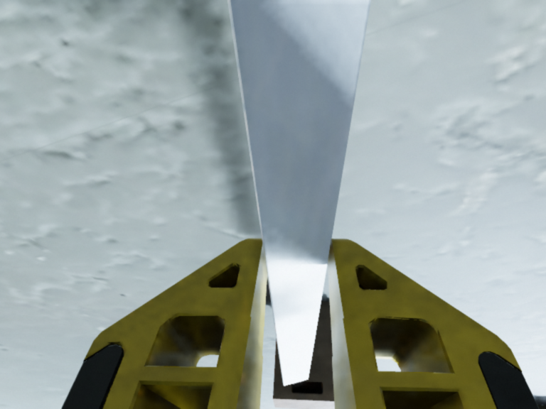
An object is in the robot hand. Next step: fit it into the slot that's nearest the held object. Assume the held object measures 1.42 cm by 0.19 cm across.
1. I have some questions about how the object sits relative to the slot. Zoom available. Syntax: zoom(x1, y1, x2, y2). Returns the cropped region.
zoom(260, 309, 360, 409)
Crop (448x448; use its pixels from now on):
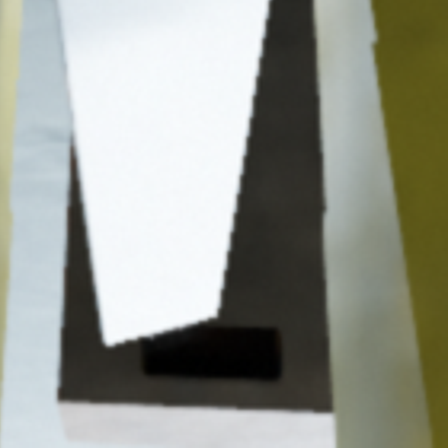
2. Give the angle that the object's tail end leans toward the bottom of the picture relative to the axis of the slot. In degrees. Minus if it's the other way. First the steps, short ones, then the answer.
Leading end at (159, 322)
50 mm back along its center line: (160, 244)
If it were straight, that would be at (147, 185)
The difference has a component of 58.8 px toward the bottom of the picture
At about 9.88 px/mm, that's 58.8 / 9.88 = 6.0 mm
Its tail end leans asin(6.0 / 50) = 7° that way, so its leading end points toward the top of the picture
Answer: +7
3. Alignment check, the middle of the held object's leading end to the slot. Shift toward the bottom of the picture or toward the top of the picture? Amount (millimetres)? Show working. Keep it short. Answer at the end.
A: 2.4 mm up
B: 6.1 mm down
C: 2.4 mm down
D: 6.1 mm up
Leading end at (159, 322), slot at (211, 351)
Gap along the axis ≈ 37.0 mm
Pushed straight in, it lands at (166, 399)
Its miss has a component of 46.8 px toward the bottom of the picture
Scale that way ≈ 7.65 px/mm
Offset = 46.8 / 7.65 = 6.1 mm
Answer: D
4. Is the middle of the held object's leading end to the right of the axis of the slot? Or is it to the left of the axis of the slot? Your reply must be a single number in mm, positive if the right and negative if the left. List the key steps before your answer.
Leading end at (159, 322), slot at (211, 351)
Gap along the axis ≈ 37.0 mm
Pushed straight in, it lands at (166, 399)
Its miss has a component of 47.1 px to the left
Scale that way ≈ 7.35 px/mm
Offset = 47.1 / 7.35 = 6.4 mm
Answer: -6.4
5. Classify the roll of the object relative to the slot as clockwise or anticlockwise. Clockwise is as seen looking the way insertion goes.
anticlockwise
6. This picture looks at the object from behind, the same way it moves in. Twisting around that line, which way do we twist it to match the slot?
Clockwise.
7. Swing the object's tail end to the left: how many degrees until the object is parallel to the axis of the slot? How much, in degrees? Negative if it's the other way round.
+1
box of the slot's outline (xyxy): [140, 323, 282, 380]
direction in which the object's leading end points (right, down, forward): [0.04, 0.49, 0.87]
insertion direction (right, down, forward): [0.06, 0.59, 0.80]
